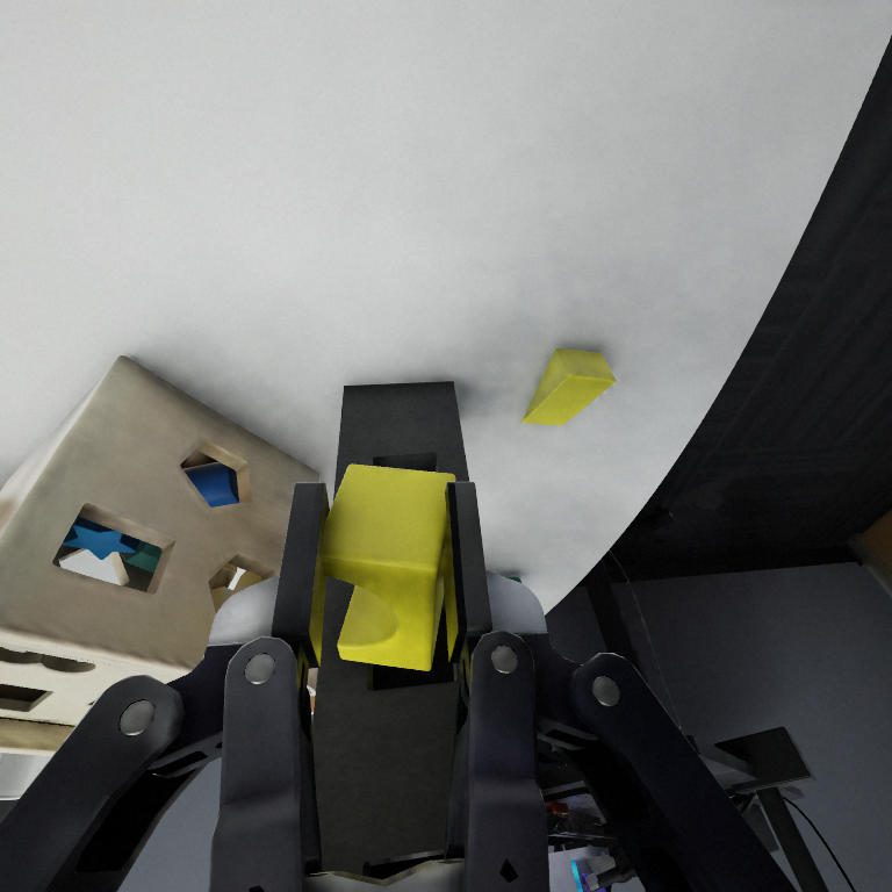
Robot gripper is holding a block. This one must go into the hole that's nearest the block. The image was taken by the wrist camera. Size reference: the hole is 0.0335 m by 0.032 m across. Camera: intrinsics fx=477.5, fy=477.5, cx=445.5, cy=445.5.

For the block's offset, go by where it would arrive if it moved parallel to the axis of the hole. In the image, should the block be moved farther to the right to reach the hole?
Yes
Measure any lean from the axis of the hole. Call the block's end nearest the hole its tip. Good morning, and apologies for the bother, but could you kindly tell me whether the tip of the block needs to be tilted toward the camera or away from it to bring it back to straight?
Away
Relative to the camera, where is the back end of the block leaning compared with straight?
Away from the camera
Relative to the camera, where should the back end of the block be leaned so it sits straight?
Toward the camera
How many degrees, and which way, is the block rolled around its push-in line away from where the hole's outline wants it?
13.1° clockwise.
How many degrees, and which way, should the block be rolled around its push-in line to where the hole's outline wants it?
13.1° counterclockwise.
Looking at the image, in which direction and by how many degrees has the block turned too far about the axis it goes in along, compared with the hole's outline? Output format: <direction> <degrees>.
clockwise 13.1
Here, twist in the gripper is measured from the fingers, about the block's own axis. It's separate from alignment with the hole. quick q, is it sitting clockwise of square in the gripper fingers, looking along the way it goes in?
yes
